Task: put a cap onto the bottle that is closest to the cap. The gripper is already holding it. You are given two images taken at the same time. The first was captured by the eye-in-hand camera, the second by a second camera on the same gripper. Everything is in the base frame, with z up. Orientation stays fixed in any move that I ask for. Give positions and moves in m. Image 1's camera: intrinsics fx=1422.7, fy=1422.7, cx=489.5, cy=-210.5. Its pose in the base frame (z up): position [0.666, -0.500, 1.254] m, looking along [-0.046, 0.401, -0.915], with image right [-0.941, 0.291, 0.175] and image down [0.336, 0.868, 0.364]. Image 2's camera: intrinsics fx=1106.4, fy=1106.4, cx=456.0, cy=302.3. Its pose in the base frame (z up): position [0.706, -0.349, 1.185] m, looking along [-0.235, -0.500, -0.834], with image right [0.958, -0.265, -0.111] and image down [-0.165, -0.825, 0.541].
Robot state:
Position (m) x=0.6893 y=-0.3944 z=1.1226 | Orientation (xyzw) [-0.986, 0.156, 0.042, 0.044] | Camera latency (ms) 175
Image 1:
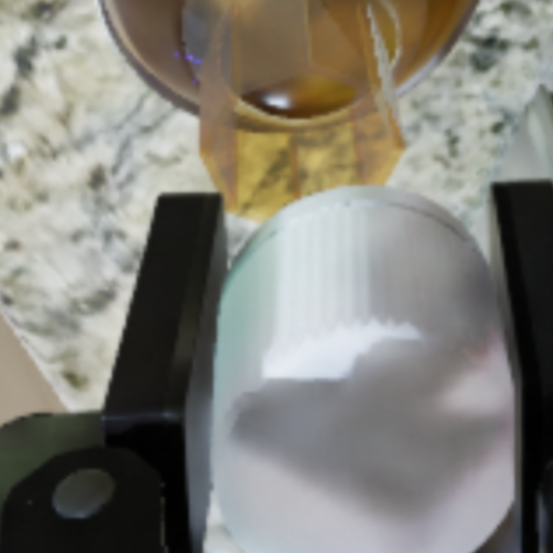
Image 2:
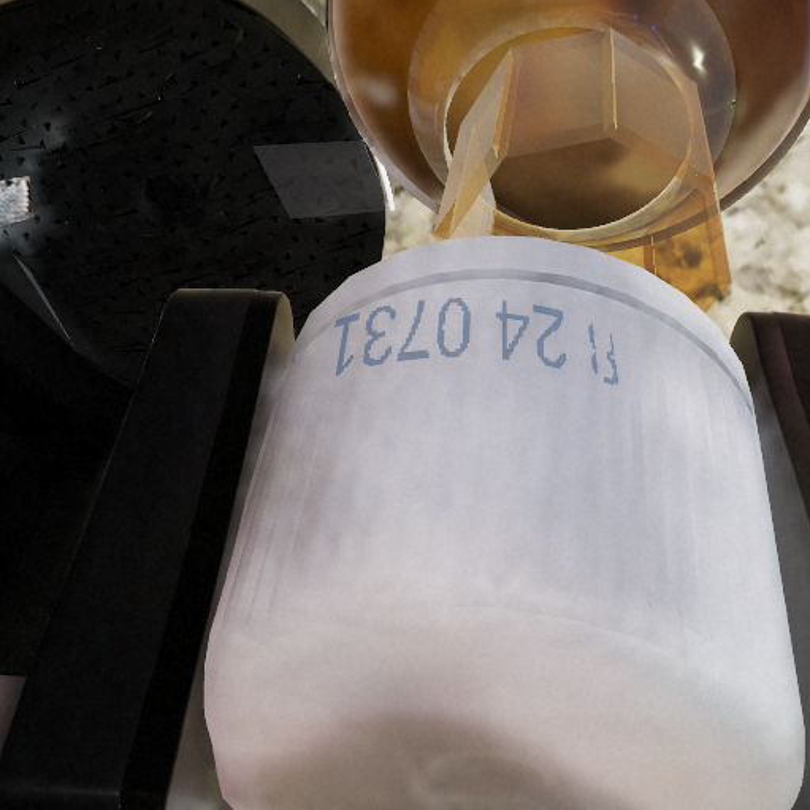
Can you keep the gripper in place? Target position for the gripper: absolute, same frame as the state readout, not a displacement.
x=0.6893 y=-0.3944 z=1.1226
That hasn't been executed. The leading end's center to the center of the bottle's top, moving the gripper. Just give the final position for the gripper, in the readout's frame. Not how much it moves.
x=0.6926 y=-0.3982 z=1.0962
